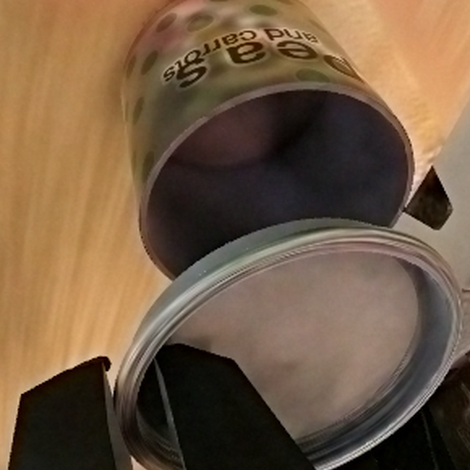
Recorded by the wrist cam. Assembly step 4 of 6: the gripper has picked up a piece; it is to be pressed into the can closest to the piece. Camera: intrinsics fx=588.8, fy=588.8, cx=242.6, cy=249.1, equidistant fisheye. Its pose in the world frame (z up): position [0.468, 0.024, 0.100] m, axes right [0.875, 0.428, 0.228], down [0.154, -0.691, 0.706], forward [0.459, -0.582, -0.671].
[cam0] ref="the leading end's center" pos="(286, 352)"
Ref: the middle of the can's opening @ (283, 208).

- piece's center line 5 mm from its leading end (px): (295, 372)
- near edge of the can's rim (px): (246, 100)
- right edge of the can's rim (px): (408, 162)
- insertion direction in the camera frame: [-0.23, -0.71, 0.67]
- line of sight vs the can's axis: 46°
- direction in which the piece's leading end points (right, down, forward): [-0.28, -0.57, 0.77]
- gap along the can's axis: 34 mm
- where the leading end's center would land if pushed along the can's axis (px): (243, 226)
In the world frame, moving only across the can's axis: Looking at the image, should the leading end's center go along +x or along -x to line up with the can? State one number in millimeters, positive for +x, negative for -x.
6
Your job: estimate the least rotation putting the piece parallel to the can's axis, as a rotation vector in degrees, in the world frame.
[10, 1, 0]
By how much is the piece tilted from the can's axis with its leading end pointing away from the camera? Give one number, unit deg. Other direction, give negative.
8
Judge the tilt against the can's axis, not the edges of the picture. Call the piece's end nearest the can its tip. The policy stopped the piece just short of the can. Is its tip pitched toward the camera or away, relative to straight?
Its tip is pitched away from the camera.
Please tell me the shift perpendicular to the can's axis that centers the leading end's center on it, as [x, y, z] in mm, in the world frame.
[6.4, 7.0, 0.0]
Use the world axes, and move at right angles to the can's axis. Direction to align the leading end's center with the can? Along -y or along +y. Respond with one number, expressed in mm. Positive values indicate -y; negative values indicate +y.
-7
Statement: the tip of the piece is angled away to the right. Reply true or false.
false
